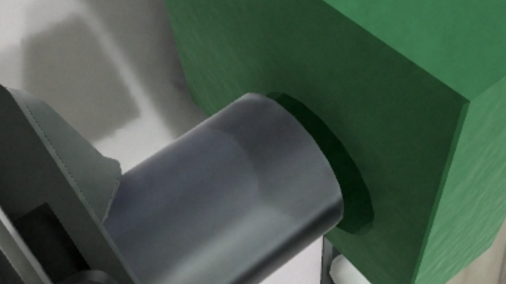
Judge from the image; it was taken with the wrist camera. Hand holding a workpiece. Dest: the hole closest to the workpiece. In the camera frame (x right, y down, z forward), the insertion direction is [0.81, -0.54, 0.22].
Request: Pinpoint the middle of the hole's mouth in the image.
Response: [312, 164]
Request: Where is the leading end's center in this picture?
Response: [287, 160]
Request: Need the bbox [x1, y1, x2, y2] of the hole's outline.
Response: [260, 91, 374, 234]
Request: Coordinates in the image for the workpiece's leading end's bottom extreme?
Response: [334, 225]
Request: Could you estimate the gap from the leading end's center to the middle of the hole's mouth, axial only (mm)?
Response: 8.6 mm
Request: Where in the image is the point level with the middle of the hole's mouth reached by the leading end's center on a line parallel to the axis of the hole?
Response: [312, 143]
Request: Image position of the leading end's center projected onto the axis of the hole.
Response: [288, 181]
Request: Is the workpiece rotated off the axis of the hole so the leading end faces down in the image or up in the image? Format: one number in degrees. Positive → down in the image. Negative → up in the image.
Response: -1
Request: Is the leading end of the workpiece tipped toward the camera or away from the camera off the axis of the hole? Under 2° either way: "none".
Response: away
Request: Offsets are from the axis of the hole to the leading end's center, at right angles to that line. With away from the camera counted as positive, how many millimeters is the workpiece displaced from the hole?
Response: -9.0 mm
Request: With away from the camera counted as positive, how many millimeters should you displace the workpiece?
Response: 9.0 mm
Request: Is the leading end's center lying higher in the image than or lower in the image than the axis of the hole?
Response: higher
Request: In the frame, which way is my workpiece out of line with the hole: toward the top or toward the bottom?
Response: top
